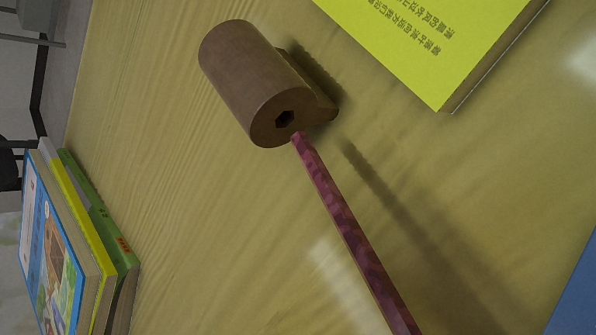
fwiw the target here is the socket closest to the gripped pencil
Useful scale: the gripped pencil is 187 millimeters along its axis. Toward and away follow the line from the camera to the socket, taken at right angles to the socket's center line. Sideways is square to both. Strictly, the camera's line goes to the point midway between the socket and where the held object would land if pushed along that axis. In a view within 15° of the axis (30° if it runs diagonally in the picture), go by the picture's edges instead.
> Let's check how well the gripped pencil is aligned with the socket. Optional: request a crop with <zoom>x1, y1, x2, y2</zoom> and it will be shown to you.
<zoom>260, 80, 370, 190</zoom>
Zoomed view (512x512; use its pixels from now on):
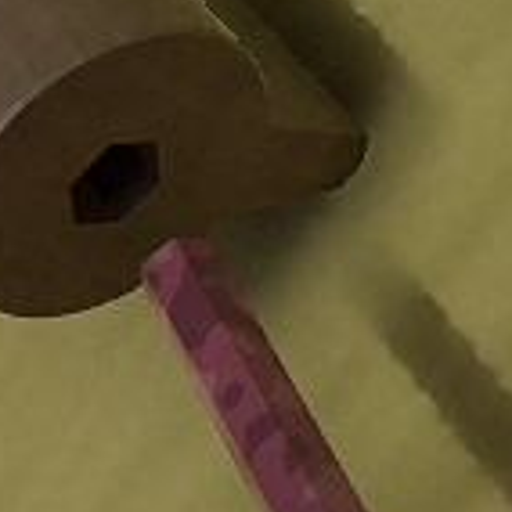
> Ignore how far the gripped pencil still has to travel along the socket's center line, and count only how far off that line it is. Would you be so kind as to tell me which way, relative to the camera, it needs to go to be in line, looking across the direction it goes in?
Toward the camera
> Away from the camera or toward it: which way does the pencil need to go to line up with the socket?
toward
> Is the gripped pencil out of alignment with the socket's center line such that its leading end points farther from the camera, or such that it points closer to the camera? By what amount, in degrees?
farther, 7.6 degrees
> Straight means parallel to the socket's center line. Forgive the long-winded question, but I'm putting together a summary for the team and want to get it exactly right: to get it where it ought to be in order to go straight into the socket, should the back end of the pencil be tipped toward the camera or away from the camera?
Away
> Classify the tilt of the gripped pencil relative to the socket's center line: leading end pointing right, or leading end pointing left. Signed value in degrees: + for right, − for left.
7.2
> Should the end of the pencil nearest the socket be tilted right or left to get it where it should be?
left
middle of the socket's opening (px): (115, 183)
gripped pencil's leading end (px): (177, 267)
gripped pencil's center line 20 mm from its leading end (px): (275, 443)
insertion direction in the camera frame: [-0.52, -0.70, 0.49]
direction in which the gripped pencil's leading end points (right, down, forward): [-0.37, -0.71, 0.59]
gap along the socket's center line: 0.88 cm
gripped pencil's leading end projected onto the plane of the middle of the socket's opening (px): (123, 198)
